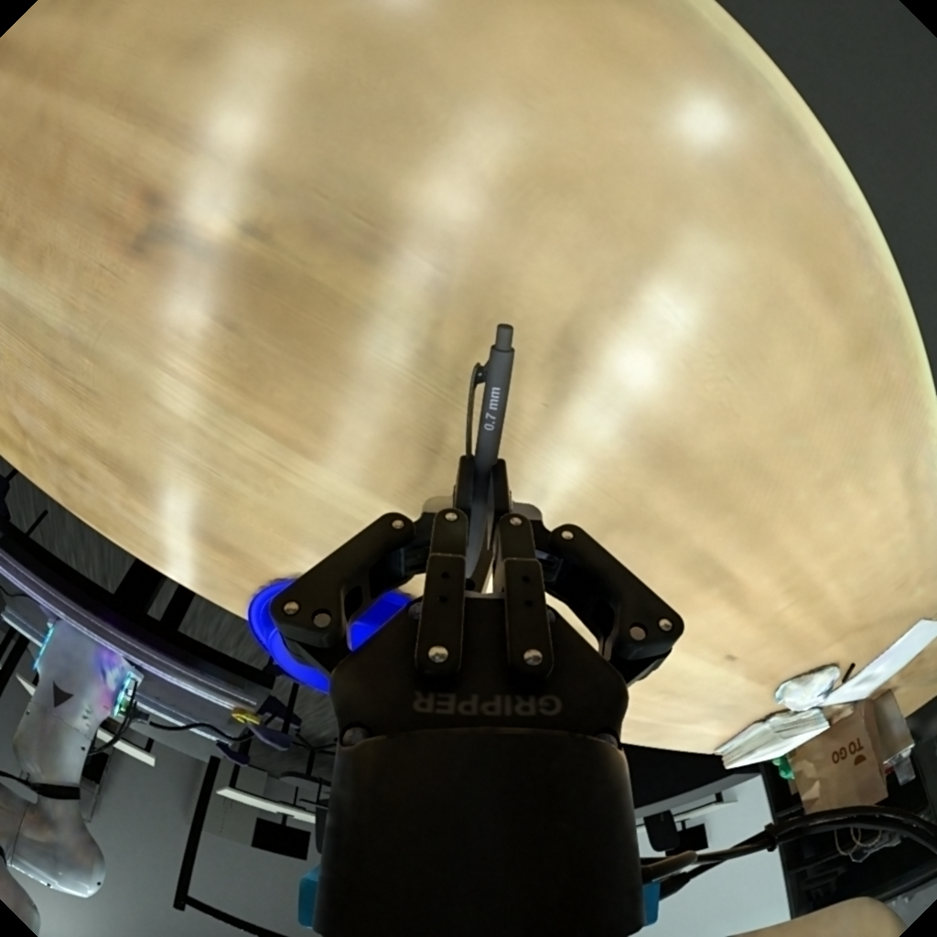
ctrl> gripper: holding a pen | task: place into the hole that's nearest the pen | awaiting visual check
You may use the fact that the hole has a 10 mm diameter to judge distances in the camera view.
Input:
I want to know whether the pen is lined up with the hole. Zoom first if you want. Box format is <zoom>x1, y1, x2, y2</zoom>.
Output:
<zoom>430, 530, 530, 630</zoom>
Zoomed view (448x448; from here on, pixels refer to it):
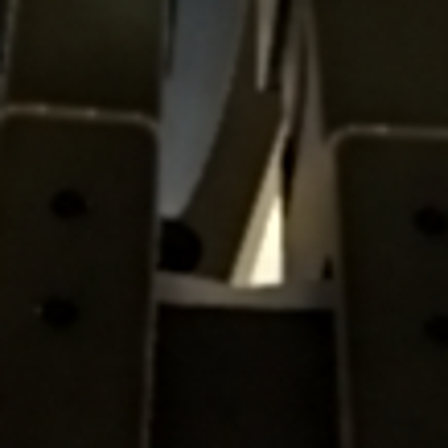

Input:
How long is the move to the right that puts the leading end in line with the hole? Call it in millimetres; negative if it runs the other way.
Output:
0.3

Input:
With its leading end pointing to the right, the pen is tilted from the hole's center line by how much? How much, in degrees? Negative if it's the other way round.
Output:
0

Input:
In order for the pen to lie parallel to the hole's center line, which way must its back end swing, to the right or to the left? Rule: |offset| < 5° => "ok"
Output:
ok
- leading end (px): (167, 205)
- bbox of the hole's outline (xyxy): [123, 217, 203, 279]
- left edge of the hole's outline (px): (123, 242)
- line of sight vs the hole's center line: 39°
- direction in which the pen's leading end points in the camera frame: [-0.09, 0.81, 0.58]
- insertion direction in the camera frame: [-0.09, 0.80, 0.59]
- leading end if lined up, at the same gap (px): (168, 209)
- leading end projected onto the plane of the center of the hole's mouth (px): (161, 244)
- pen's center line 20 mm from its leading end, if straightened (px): (182, 94)
